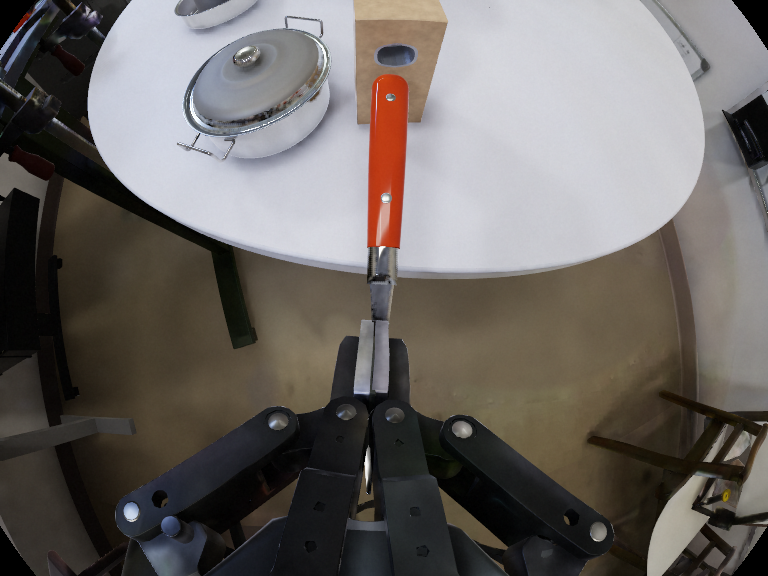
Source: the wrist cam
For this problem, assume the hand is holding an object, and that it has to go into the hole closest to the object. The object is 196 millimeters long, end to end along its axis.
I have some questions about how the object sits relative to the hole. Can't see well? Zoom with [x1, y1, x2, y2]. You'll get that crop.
[310, 20, 480, 190]
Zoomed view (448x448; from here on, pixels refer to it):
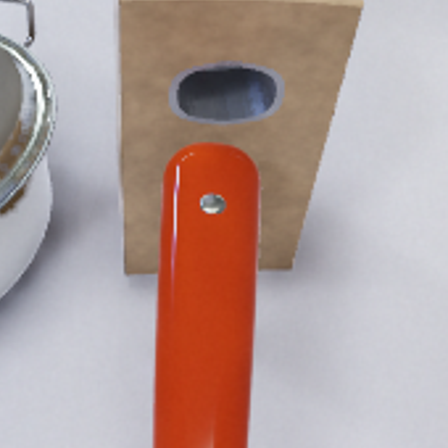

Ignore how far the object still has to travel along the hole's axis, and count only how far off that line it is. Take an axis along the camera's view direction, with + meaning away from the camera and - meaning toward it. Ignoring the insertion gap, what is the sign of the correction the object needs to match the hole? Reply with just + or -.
-

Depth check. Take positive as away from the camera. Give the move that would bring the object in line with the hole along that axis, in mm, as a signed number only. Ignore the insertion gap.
-4.0

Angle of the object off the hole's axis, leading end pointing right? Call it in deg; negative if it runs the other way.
8

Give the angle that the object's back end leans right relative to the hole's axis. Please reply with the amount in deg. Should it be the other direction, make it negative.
-8

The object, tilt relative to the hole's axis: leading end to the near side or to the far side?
Near side

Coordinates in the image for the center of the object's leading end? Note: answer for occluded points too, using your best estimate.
[213, 149]

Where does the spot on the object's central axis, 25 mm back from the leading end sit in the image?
[208, 254]

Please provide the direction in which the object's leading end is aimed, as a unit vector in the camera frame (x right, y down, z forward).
[0.04, -1.00, 0.01]

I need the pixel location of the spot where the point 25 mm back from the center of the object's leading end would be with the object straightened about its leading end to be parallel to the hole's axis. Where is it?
[228, 245]

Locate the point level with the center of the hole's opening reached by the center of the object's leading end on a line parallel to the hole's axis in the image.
[206, 111]
